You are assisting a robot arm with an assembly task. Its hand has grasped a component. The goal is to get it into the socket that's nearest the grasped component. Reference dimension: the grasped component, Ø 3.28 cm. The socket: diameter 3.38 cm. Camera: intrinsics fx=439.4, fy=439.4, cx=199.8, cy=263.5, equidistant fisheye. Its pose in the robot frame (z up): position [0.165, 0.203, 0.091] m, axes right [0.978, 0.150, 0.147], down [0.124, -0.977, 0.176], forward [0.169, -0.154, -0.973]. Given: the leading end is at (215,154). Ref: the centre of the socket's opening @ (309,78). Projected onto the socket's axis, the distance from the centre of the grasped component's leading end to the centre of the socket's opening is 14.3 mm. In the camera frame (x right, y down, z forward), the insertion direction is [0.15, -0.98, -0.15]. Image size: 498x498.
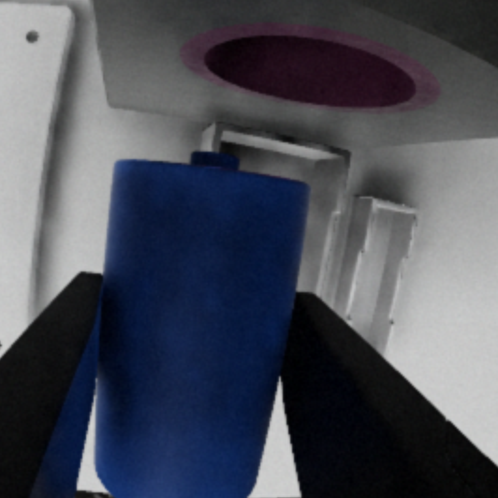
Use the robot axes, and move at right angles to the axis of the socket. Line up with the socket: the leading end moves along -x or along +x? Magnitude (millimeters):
12 mm +x
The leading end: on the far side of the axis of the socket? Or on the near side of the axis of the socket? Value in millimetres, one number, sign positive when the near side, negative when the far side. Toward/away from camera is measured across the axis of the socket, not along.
-4
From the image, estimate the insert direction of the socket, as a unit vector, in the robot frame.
[0.00, 1.00, 0.00]
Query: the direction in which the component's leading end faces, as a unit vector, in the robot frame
[-0.03, 1.00, 0.02]
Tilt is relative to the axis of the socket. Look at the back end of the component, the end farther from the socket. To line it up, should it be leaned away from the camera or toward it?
Toward it
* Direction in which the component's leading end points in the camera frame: [0.12, -0.98, -0.18]
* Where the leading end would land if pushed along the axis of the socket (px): (228,72)
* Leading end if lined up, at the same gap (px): (297,164)
